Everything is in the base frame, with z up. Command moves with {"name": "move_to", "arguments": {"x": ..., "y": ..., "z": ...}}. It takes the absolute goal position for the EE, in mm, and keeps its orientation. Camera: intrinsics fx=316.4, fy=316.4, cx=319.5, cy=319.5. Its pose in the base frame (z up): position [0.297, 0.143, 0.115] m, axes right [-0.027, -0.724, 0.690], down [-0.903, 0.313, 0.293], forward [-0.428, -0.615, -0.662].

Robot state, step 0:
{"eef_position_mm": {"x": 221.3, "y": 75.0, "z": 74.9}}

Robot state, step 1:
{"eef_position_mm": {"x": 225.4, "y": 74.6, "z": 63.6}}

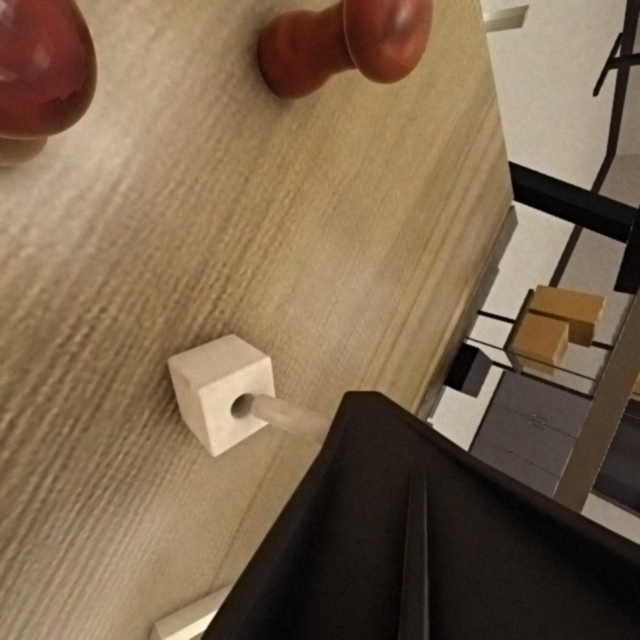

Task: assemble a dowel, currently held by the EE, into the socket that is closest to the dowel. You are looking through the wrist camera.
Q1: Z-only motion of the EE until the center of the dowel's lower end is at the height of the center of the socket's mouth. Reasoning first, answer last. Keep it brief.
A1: Now at {"x": 225.4, "y": 74.6, "z": 63.6}
Move by {"x": 0.0, "y": 0.0, "z": -1.4}
x: 225.4 + 0.0 = 225.4
y: 74.6 + 0.0 = 74.6
z: 63.6 - 1.4 = 62.2
So: {"name": "move_to", "arguments": {"x": 225.4, "y": 74.6, "z": 62.2}}
